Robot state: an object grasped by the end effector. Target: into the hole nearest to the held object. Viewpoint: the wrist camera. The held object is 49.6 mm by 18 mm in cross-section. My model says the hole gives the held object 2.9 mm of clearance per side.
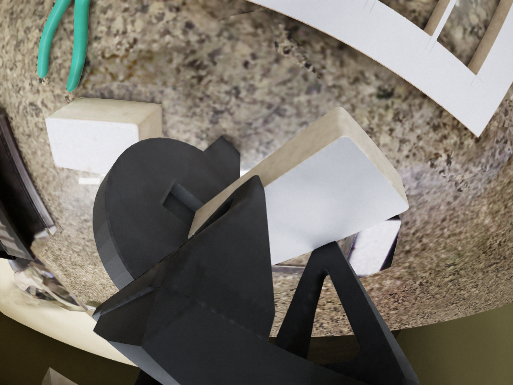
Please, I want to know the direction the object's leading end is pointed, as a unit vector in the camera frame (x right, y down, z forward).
[-0.65, 0.42, 0.63]

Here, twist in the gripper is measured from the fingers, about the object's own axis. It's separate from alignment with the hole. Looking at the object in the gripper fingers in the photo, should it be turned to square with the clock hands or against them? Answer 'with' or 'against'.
with

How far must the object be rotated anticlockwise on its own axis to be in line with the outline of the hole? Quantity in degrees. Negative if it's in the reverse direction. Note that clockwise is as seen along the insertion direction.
-6.9

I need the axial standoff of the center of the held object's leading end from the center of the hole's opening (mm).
5.8 mm

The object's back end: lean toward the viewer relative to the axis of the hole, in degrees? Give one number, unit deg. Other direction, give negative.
11.4

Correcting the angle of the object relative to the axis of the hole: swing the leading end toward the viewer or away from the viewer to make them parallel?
toward

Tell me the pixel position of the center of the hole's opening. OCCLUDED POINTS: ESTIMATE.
(203,220)

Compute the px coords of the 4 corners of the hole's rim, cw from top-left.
(175,180), (237,231), (232,258), (161,205)

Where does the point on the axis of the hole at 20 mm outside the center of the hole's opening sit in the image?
(224,205)

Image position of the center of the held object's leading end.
(225,243)

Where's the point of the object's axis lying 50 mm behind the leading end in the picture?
(284,212)
